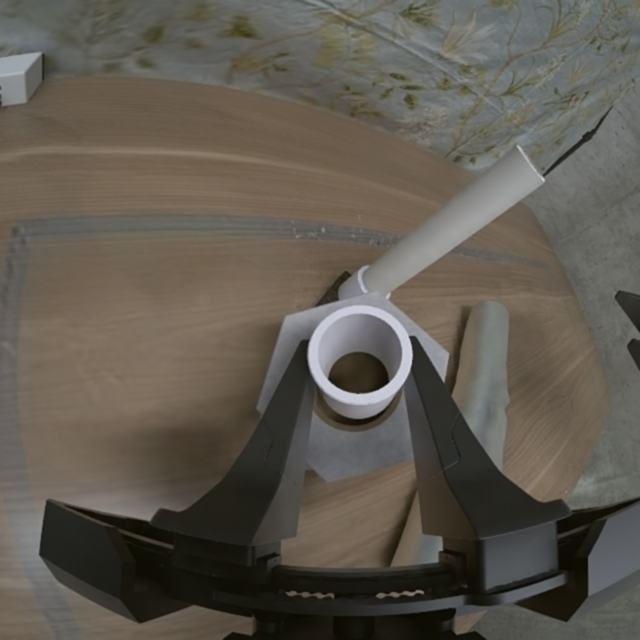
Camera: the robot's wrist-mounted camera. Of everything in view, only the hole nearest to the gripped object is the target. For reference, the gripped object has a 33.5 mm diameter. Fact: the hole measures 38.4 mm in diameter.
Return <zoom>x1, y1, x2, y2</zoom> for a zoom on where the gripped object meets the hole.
<zoom>270, 290, 440, 460</zoom>
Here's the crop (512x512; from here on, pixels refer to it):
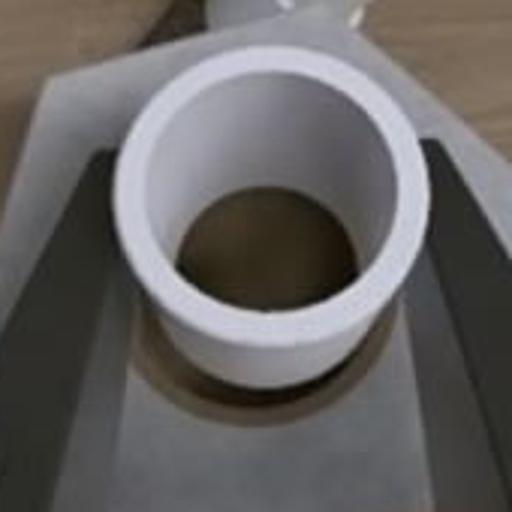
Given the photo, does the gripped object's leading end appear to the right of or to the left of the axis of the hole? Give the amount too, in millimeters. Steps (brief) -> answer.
Leading end at (266, 273), hole at (253, 278)
Gap along the axis ≈ 2.8 mm
Pushed straight in, it lands at (266, 276)
Its miss has a component of 12.8 px to the right
Scale that way ≈ 6.76 px/mm
Offset = 12.8 / 6.76 = 1.9 mm
=> Right, 1.9 mm
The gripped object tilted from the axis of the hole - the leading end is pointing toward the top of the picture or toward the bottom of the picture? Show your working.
Leading end at (266, 273)
30 mm back along its center line: (269, 215)
If it were straight, that would be at (268, 235)
The difference has a component of 19.6 px toward the top of the picture
At about 8.53 px/mm, that's 19.6 / 8.53 = 2.3 mm
Its tail end leans asin(2.3 / 30) = 4° that way, so its leading end points toward the bottom of the picture
=> Down
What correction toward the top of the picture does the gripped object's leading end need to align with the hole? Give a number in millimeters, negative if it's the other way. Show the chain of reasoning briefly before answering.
Leading end at (266, 273), hole at (253, 278)
Gap along the axis ≈ 2.8 mm
Pushed straight in, it lands at (266, 276)
Its miss has a component of 2.4 px toward the top of the picture
Scale that way ≈ 6.66 px/mm
Offset = 2.4 / 6.66 = 0.4 mm
=> -0.4
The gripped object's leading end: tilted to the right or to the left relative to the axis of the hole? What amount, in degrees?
0°
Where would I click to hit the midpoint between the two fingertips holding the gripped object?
(254, 165)
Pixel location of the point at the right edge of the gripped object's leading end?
(381, 269)
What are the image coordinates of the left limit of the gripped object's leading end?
(150, 275)
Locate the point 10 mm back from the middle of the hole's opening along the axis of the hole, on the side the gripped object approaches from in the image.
(253, 268)
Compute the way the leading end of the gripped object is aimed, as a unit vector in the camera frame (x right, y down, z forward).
[0.10, 0.40, 0.91]
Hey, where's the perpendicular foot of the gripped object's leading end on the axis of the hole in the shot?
(253, 276)
